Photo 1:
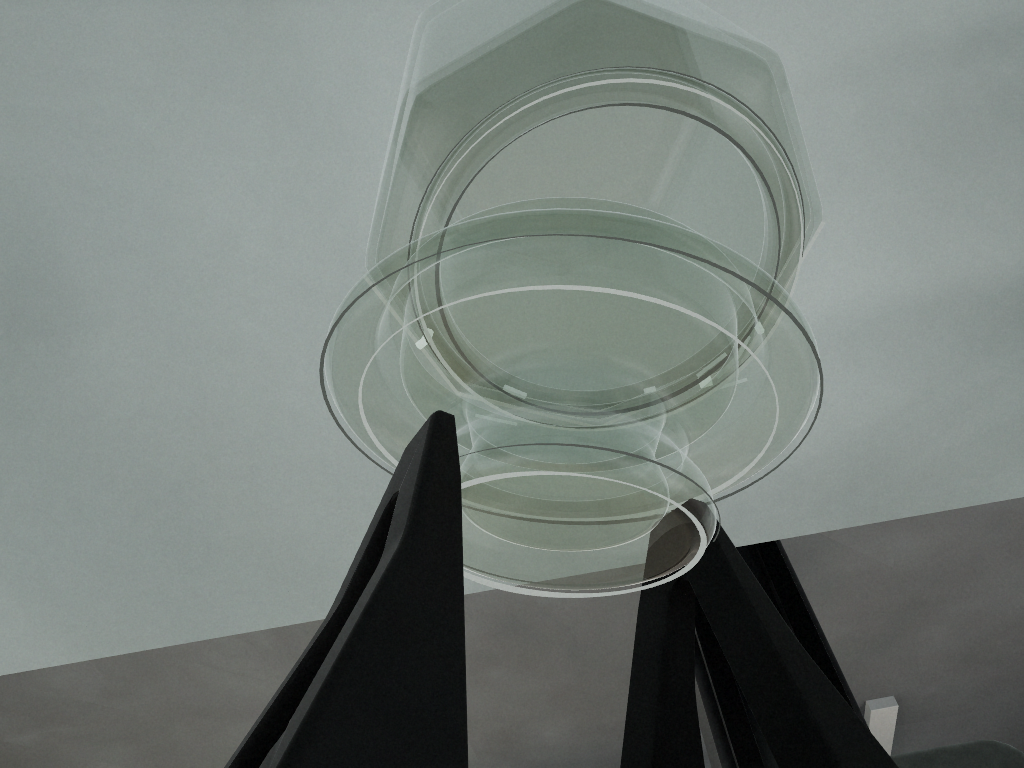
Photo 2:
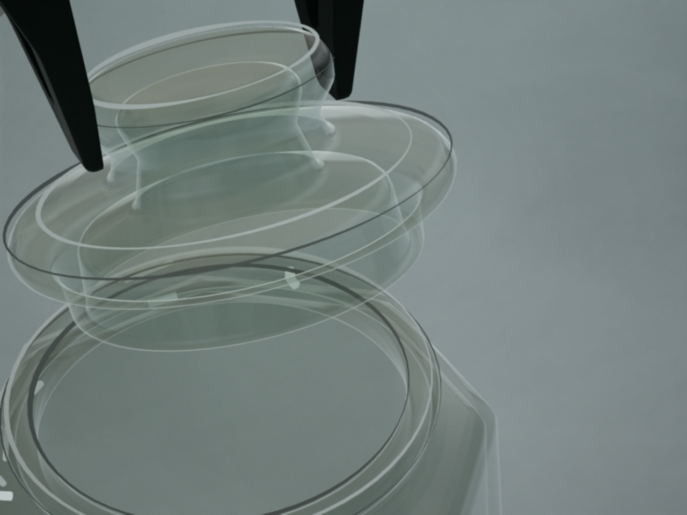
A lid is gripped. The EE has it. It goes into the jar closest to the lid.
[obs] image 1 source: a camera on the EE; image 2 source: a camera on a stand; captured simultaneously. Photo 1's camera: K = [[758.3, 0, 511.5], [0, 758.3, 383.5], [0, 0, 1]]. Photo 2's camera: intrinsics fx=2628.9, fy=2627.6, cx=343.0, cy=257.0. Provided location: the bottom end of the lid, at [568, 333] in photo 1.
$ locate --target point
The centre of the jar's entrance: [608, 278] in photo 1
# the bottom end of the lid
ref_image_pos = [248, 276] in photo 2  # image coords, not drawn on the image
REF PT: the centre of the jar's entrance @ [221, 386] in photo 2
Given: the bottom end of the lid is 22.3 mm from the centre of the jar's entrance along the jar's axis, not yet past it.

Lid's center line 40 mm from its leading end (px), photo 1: [560, 500]
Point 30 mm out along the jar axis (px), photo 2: [207, 281]
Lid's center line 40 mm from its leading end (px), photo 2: [207, 101]
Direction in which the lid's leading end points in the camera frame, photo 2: [0.20, 0.91, 0.35]
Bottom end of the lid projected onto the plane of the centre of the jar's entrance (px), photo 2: [258, 354]
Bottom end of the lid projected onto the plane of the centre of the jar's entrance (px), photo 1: [555, 283]
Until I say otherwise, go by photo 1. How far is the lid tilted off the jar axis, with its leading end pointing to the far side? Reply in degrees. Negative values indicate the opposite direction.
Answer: -15
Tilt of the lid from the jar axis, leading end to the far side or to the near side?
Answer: Near side
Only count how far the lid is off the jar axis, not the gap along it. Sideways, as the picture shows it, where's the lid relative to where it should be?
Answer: Too far left
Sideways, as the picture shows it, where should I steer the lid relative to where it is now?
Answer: Further right
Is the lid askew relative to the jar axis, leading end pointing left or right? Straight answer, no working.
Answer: Right
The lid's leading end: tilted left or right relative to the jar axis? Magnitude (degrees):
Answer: Right, 14°
